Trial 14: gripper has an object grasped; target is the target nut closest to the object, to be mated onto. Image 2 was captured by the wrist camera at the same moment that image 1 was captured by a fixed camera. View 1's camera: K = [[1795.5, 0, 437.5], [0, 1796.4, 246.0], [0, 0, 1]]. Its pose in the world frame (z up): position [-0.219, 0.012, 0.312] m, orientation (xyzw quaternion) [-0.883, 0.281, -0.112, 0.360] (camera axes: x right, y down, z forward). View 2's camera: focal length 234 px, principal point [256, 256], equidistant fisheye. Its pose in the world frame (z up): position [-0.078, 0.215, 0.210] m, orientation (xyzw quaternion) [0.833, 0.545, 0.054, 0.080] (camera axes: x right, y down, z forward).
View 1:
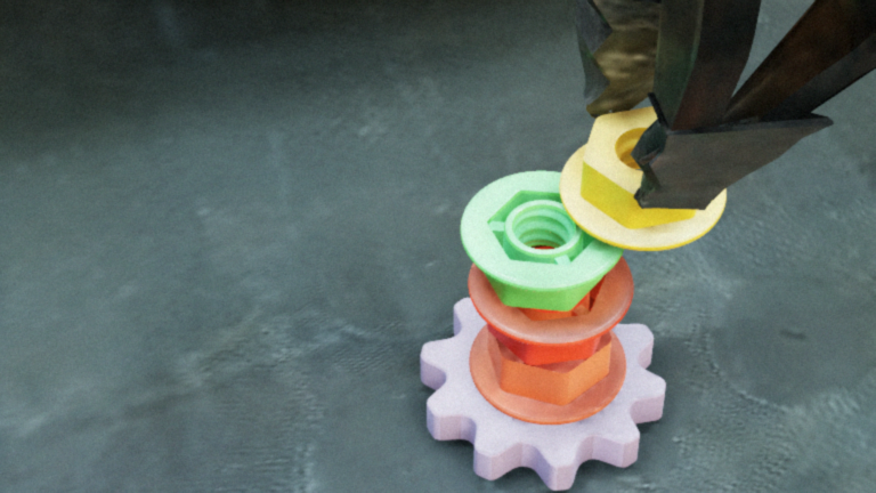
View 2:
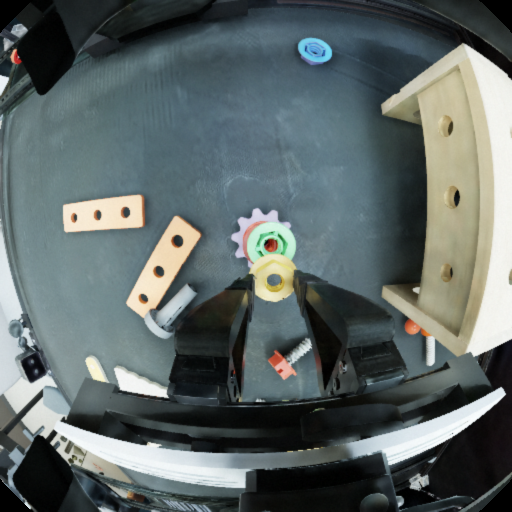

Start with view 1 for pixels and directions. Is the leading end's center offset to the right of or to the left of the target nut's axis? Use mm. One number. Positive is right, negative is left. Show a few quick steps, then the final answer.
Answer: Leading end at [642, 193], target nut at [543, 225]
Gap along the axis ≈ 3.9 mm
Pushed straight on, it lands at [640, 206]
Its miss has a component of 95.0 px right
Scale that way ≈ 4.82 px/mm
Offset = 95.0 / 4.82 = 19.7 mm
Answer: 19.7
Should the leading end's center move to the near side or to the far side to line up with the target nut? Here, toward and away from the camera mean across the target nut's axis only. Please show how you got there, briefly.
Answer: Leading end at [642, 193], target nut at [543, 225]
Gap along the axis ≈ 3.9 mm
Pushed straight on, it lands at [640, 206]
Its miss has a component of 26.4 px to the far side
Scale that way ≈ 3.38 px/mm
Offset = 26.4 / 3.38 = 7.8 mm
Answer: near side
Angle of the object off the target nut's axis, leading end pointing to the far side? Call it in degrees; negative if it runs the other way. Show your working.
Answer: If it were straight, the object would be seen about 46° from end-on
It's seen about 46° from end-on
Its rear end leans 46 - 46 = 0°
Answer: 0
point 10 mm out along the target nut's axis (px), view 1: [545, 190]
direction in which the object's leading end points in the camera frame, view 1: [0.01, 0.69, 0.72]
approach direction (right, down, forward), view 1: [0.00, 0.70, 0.72]
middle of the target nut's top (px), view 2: [271, 246]
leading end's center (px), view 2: [273, 277]
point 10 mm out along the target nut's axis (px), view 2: [272, 249]
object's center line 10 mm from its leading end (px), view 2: [274, 281]
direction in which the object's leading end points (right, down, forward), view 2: [0.01, -0.19, 0.98]
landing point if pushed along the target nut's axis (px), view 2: [273, 276]
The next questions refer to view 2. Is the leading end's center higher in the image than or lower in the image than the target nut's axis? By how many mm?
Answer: lower, 21.2 mm
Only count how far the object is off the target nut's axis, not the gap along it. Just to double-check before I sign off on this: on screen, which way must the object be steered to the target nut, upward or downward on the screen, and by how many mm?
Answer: Upward, 21.2 mm
